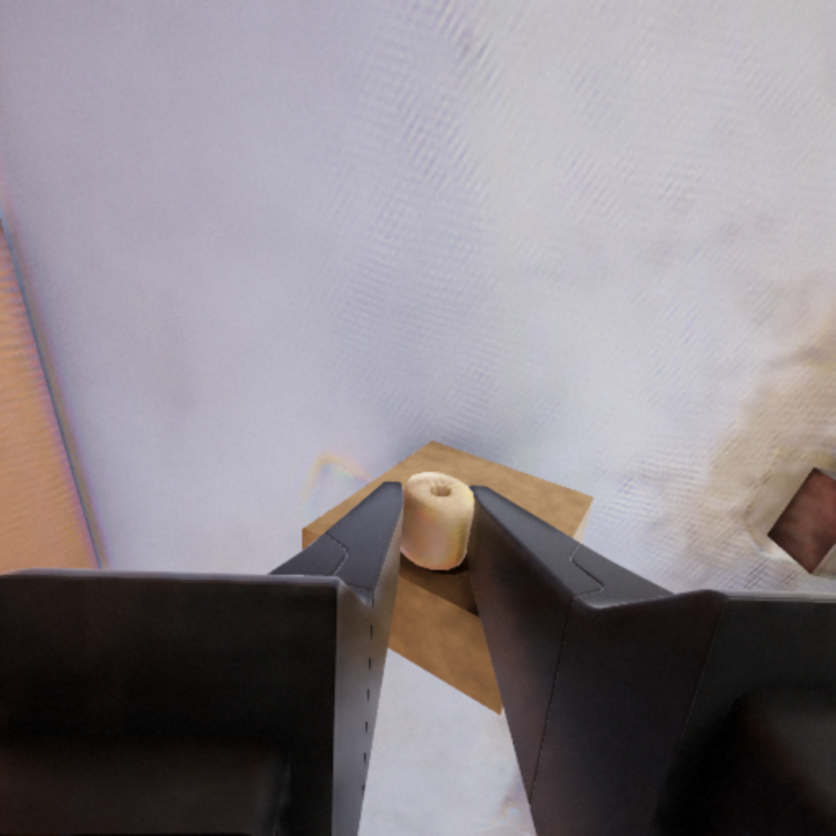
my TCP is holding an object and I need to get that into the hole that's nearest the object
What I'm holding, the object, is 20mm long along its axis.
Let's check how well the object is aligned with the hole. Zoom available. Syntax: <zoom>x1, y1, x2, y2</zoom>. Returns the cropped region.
<zoom>290, 440, 500, 650</zoom>
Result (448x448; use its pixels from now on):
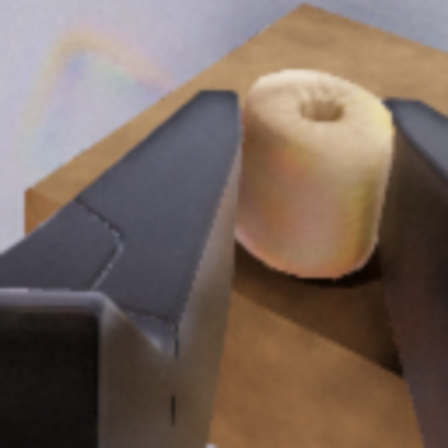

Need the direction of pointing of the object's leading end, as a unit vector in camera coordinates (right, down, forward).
[-0.08, 0.76, 0.64]

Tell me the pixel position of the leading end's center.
[299, 227]

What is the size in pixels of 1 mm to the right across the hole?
8.9

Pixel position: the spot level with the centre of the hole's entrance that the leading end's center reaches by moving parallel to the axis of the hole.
[295, 259]

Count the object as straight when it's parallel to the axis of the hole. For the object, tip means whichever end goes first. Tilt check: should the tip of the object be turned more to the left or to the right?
right

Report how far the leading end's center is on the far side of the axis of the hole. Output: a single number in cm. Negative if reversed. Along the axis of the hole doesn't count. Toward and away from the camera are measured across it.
-0.3

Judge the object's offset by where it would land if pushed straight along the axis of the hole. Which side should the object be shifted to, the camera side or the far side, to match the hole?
The far side, 3 mm.

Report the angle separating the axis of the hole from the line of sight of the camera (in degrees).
51°

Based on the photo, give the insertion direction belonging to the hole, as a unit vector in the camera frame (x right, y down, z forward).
[-0.09, 0.91, 0.40]

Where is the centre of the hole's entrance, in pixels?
[314, 244]

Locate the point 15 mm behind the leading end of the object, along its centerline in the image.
[314, 139]

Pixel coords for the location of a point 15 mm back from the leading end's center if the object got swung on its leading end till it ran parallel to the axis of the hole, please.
[313, 111]

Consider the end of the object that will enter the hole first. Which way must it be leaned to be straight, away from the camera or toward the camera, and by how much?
Toward the camera, 16°

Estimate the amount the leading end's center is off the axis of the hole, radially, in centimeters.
0.3 cm
